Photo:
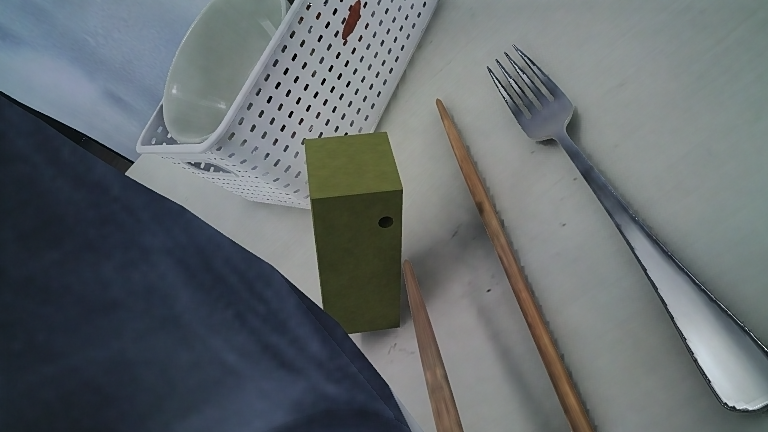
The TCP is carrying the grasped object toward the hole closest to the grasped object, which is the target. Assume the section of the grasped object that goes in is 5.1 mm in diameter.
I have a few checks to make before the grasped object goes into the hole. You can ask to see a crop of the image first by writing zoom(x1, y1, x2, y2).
zoom(350, 210, 490, 350)
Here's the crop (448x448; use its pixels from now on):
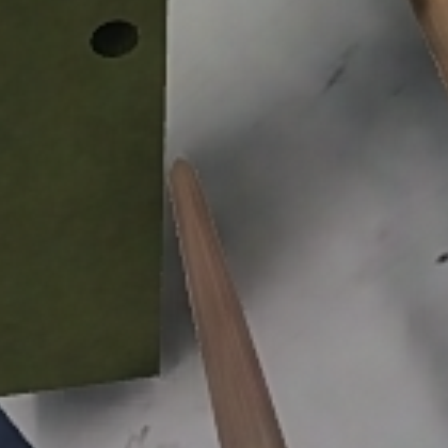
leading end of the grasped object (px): [178, 162]
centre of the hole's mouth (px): [114, 39]
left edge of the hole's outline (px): [90, 45]
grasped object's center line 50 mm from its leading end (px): [251, 440]
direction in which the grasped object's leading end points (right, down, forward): [-0.11, -0.50, 0.86]
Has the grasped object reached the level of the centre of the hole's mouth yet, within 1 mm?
no
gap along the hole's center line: 8 mm
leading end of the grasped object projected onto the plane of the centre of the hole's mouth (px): [166, 115]
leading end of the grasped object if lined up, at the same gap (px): [126, 86]
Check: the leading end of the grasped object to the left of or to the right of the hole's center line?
right
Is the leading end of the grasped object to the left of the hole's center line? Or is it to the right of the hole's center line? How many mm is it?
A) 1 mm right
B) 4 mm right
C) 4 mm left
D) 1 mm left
B
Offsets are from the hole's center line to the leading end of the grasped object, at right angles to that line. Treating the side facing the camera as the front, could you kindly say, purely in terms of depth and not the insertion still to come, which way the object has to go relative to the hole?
Toward the front
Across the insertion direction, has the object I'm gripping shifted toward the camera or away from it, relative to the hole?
It has shifted away from the camera.
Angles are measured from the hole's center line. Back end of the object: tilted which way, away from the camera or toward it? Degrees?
Toward the camera, 12°
